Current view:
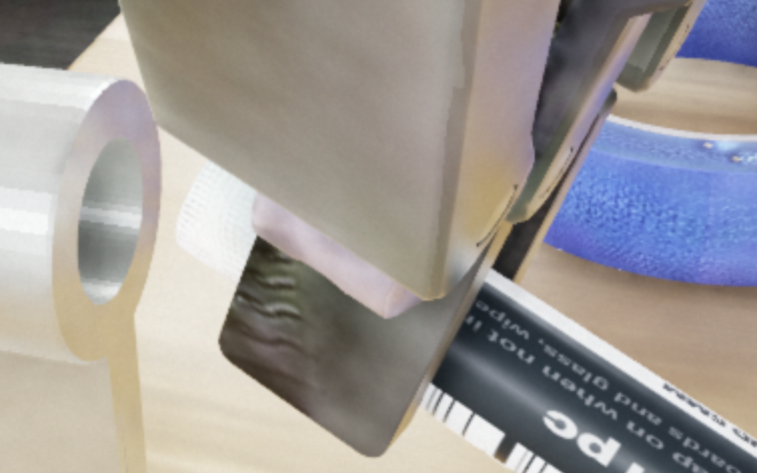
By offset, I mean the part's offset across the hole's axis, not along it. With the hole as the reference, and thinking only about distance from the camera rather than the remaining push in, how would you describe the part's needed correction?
Closer to the camera
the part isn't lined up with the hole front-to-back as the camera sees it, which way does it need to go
forward, toward the camera
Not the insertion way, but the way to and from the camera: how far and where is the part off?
4 mm too far from the camera
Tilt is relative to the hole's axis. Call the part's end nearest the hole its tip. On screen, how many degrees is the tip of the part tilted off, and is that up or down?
25°, up
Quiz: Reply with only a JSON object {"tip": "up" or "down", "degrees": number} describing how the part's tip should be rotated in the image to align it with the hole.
{"tip": "down", "degrees": 25}
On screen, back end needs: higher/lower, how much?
Higher, 25°
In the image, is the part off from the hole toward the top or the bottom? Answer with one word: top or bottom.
top
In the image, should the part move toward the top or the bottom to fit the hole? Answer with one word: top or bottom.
bottom
